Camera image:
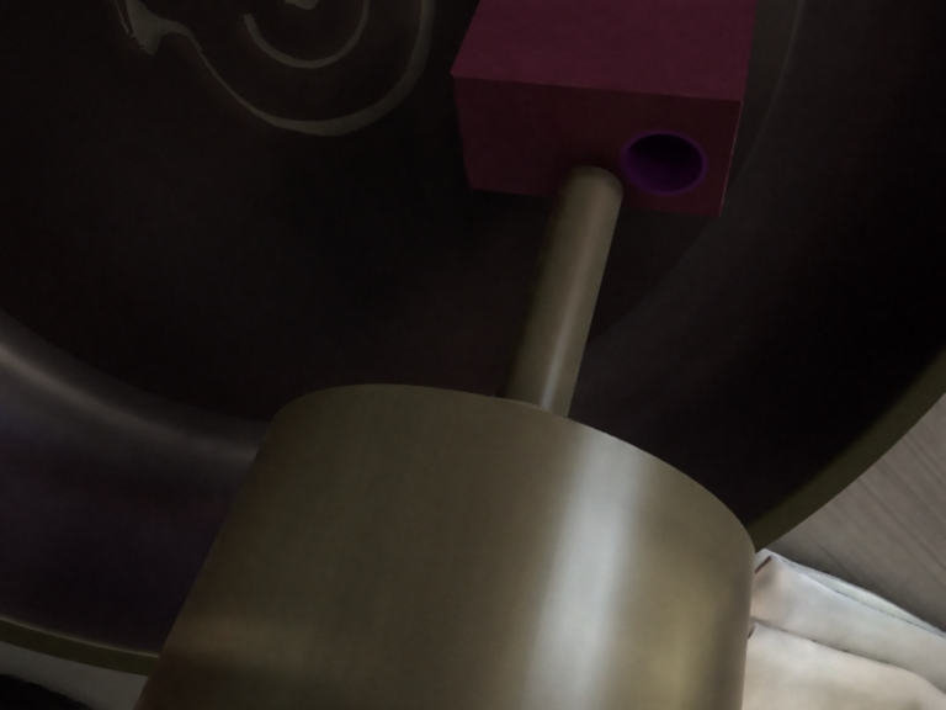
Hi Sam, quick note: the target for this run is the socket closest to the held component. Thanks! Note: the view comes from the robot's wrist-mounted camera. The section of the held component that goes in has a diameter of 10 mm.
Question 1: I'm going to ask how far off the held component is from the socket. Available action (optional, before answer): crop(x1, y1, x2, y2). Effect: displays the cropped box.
crop(440, 20, 810, 390)
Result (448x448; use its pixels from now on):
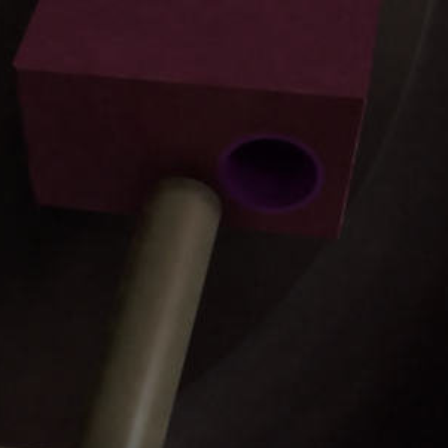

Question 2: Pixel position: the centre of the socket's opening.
x=269, y=174

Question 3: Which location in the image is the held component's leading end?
x=183, y=205

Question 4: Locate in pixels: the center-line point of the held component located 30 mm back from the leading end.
x=131, y=392

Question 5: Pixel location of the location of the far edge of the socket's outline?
x=260, y=207

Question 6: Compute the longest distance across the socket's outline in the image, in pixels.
95 px

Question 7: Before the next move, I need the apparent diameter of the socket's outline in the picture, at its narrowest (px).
69 px

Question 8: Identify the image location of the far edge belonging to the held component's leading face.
x=178, y=231

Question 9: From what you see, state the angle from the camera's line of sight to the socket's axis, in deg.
44°

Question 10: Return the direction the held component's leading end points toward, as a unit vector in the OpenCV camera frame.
[0.27, -0.82, 0.50]

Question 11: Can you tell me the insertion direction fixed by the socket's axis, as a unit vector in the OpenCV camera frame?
[0.26, -0.82, 0.51]

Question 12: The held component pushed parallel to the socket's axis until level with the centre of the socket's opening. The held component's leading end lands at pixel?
x=187, y=189

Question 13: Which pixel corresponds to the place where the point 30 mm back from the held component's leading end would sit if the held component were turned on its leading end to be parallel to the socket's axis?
x=135, y=392

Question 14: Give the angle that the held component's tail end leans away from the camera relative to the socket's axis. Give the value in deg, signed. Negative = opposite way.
1

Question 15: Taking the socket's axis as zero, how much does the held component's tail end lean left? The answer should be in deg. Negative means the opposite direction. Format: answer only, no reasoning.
1

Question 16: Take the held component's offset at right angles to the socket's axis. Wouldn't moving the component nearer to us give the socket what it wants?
Yes
